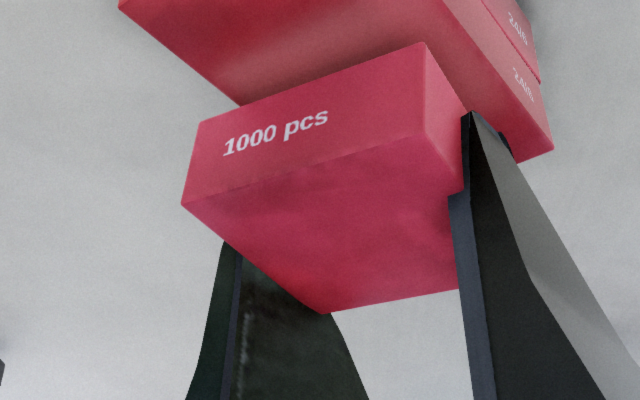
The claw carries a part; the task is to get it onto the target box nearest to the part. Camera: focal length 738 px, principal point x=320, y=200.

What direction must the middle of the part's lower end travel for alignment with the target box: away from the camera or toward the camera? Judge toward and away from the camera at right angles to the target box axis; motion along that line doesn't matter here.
Toward
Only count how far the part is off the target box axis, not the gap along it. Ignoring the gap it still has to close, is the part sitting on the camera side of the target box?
No
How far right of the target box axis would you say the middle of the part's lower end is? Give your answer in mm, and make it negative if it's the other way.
0.2
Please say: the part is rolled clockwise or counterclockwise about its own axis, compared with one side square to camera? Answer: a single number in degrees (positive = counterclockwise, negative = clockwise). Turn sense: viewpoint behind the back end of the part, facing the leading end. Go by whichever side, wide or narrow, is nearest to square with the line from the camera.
30.2
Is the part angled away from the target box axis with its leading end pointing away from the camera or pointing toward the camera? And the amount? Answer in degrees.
Away, 0.7 degrees
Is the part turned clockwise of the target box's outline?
Yes.
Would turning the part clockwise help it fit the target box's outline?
No.
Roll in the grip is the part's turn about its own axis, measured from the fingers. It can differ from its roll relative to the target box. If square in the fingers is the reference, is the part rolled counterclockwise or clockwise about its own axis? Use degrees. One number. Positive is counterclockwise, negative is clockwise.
-7.1
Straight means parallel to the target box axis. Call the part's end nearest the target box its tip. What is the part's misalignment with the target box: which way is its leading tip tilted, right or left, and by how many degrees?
Right, 4.5 degrees
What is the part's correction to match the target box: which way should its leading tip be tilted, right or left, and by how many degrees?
Left, 4.5 degrees
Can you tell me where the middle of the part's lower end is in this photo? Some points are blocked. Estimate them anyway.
x=364, y=158
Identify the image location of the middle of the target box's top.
x=360, y=87
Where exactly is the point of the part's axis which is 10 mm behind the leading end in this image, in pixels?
x=360, y=208
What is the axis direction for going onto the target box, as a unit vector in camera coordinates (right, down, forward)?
[0.01, -0.83, 0.56]
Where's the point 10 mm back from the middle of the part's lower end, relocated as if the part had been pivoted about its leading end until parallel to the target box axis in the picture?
x=365, y=208
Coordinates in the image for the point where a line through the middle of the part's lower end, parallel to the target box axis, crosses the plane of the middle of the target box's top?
x=362, y=121
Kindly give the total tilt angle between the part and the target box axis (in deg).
4.6 degrees
